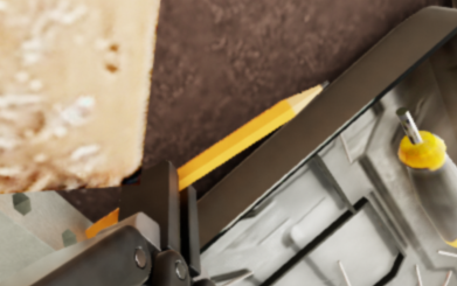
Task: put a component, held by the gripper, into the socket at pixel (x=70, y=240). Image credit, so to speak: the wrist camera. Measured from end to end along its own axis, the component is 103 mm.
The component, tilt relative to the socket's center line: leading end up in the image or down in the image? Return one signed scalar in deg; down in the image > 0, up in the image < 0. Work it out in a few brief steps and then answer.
Leading end at [91, 236]
50 mm back along its center line: [199, 166]
If it were straight, that would be at [204, 185]
The difference has a component of 19.7 px up in the image
At about 2.83 px/mm, that's 19.7 / 2.83 = 7.0 mm
Its tail end leans asin(7.0 / 50) = 8° that way, so its leading end points down in the image
Answer: 8
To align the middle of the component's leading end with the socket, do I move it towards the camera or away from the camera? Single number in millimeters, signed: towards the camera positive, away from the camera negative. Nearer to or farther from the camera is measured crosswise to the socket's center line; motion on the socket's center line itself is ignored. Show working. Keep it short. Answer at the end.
Leading end at [91, 236], socket at [70, 240]
Gap along the axis ≈ 2.1 mm
Pushed straight in, it lands at [87, 238]
Its miss has a component of 16.9 px away from the camera
Scale that way ≈ 1.62 px/mm
Offset = 16.9 / 1.62 = 10.4 mm
Answer: 10.4
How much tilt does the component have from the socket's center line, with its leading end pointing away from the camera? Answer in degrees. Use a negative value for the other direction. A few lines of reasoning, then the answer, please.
If it were straight, the component would be seen about 56° from end-on
It's seen about 65° from end-on
Its tail end leans 65 - 56 = 9° away from the camera, so its leading end points towards the camera
Answer: -9
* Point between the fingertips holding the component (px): [160, 186]
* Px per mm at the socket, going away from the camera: 1.7
